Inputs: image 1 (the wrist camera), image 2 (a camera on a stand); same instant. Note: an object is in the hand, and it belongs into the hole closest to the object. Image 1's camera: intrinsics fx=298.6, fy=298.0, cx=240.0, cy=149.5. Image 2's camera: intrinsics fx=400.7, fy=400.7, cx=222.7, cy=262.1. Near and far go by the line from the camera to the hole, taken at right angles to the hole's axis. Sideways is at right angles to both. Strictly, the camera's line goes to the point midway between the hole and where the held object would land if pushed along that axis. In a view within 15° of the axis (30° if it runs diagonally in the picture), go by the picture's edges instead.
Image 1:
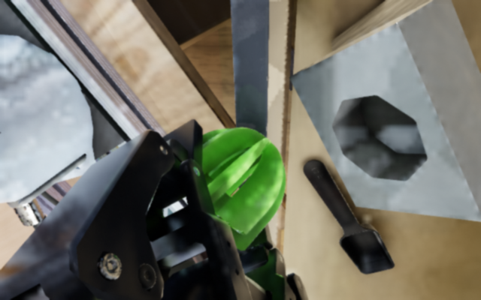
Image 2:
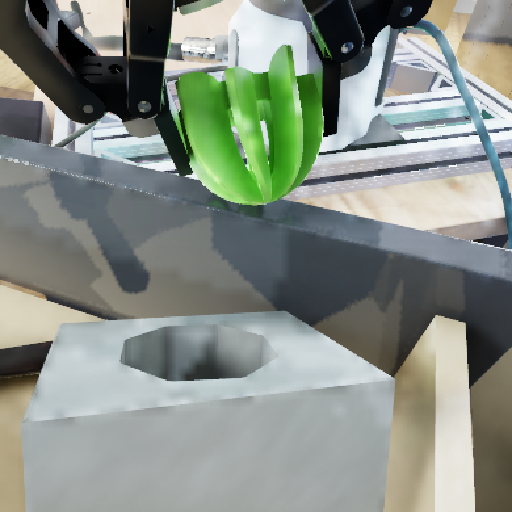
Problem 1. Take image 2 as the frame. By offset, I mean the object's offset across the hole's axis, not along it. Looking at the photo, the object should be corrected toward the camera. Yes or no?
Yes
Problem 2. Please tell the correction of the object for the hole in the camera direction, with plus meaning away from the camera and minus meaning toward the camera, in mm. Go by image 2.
-24.6 mm
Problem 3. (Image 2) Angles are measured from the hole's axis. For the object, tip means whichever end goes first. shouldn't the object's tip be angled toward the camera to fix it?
no
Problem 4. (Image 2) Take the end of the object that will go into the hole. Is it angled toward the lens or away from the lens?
Toward the lens
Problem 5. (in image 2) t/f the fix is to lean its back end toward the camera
true
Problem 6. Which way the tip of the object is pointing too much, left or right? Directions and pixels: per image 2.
It points too much to the right.
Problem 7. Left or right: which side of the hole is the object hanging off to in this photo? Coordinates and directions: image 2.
right
